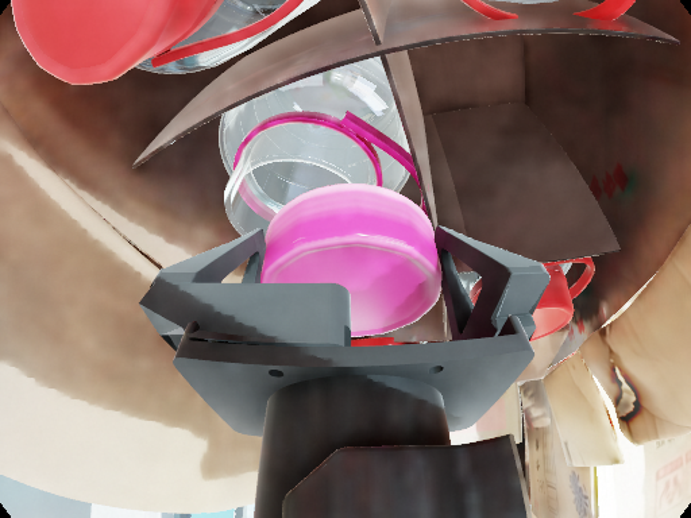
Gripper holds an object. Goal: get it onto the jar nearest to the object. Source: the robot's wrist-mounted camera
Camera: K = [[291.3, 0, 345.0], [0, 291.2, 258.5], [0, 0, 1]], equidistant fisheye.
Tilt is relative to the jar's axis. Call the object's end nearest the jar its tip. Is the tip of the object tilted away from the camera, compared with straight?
Yes

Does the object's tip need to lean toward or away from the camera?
It needs to lean toward the camera.

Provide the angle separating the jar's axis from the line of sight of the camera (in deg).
49

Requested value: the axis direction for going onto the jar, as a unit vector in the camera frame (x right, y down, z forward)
[0.07, -0.82, 0.57]

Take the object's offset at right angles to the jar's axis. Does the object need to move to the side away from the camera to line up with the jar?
No

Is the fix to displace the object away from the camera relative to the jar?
No

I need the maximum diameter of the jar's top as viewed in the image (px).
153

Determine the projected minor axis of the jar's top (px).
103

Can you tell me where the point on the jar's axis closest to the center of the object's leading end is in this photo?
(293, 232)

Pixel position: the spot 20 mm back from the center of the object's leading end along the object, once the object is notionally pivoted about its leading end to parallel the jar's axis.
(348, 278)

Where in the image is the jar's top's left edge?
(224, 209)

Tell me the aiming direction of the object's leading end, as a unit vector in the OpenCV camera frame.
[-0.01, -0.77, 0.64]

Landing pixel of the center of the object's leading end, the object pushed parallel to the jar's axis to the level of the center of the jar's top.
(351, 238)

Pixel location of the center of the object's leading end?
(350, 252)

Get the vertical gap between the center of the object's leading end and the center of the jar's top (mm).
11.3

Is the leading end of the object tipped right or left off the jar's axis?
Left

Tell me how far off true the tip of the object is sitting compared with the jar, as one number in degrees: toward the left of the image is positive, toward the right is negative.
4°

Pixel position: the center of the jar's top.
(297, 219)
